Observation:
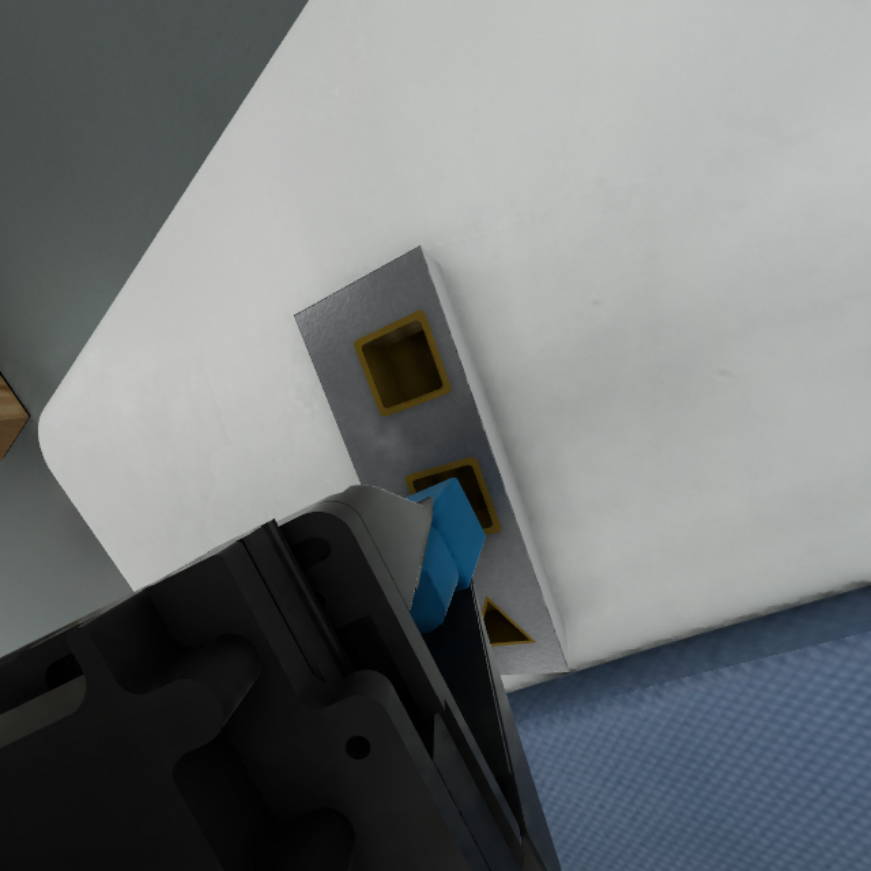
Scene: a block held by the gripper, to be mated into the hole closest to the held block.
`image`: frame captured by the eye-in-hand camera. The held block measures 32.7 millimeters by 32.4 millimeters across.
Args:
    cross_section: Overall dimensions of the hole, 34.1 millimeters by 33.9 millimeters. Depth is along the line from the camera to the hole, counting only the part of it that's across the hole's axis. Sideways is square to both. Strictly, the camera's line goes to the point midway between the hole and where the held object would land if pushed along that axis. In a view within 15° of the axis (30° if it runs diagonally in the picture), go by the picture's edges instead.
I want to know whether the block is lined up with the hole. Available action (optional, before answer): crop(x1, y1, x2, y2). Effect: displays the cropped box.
crop(400, 420, 540, 560)
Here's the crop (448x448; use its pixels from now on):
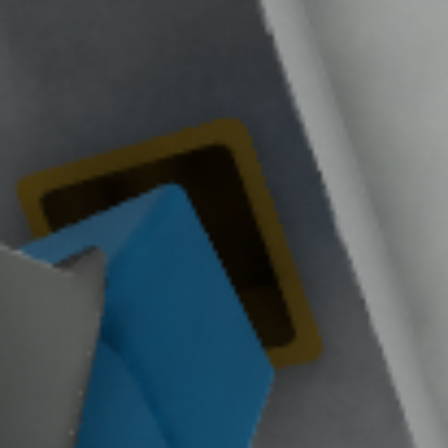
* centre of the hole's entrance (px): x=165, y=266
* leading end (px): x=134, y=316
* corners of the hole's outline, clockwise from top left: x=36, y=194, x=227, y=139, x=299, y=342, x=107, y=382
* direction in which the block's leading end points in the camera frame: [0.29, -0.19, 0.94]
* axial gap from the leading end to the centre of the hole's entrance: 14 mm
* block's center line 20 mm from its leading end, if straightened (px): x=93, y=383
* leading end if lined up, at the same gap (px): x=142, y=304
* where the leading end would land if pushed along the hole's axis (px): x=157, y=278

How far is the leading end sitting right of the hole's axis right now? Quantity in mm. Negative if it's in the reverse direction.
0

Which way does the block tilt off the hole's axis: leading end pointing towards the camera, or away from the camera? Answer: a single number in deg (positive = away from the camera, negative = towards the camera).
1

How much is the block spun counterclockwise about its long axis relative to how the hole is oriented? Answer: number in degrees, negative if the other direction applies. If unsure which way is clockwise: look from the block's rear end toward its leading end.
7

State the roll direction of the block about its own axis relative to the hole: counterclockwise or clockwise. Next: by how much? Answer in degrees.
counterclockwise, 7°
